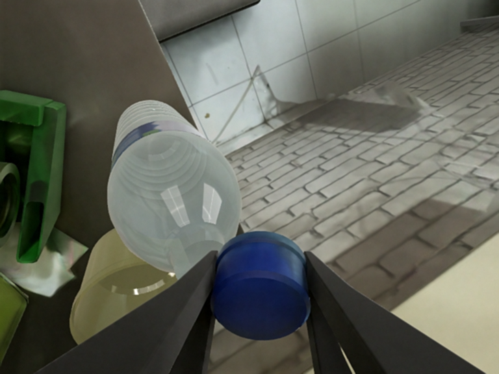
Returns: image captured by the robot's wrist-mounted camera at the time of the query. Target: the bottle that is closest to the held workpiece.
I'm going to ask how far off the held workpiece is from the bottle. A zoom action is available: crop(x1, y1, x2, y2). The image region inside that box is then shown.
crop(130, 140, 340, 350)
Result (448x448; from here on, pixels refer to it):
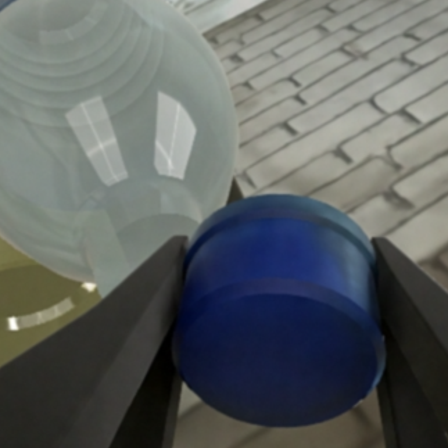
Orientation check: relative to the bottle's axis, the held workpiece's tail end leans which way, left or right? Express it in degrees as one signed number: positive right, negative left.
-25
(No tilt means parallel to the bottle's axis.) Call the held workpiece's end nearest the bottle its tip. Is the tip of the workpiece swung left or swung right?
It's swung right.
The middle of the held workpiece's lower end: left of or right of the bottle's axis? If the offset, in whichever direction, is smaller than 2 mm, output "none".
Right
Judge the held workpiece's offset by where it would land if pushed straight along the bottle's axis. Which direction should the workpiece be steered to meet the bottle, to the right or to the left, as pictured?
It should be steered to the left.
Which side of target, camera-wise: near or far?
Near.
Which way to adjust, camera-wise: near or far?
Far.
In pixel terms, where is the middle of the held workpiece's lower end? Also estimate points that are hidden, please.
[280, 271]
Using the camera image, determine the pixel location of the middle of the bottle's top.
[156, 265]
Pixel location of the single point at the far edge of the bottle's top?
[179, 304]
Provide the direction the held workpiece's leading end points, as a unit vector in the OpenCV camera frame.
[0.06, -0.46, 0.88]
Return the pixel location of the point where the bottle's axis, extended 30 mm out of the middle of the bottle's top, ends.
[197, 372]
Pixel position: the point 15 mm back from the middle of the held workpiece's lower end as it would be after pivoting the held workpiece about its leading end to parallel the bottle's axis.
[318, 329]
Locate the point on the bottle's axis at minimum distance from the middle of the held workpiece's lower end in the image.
[187, 346]
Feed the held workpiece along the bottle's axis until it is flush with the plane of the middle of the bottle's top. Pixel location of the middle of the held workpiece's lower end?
[234, 203]
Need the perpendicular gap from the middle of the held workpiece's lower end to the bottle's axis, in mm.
21.3
